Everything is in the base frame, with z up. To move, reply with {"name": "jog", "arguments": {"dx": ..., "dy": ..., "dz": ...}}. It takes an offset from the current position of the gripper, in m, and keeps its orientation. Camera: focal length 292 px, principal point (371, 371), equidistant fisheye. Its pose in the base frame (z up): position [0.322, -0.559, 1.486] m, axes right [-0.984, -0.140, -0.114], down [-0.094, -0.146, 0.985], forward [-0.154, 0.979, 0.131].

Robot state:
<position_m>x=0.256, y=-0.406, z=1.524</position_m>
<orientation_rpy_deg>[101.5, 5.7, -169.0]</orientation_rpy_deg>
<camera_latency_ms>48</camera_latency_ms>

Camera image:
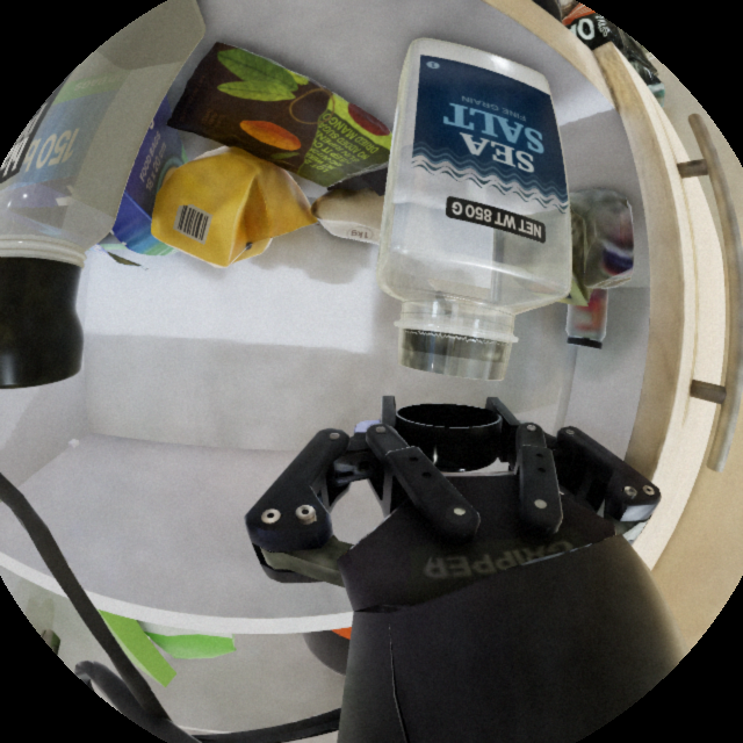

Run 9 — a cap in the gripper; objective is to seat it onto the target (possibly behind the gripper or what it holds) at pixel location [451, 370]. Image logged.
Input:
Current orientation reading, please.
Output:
[101.5, 5.7, -169.0]
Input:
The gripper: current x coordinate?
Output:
0.256 m
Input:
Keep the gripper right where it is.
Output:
{"name": "jog", "arguments": {"dx": 0.000, "dy": 0.000, "dz": 0.000}}
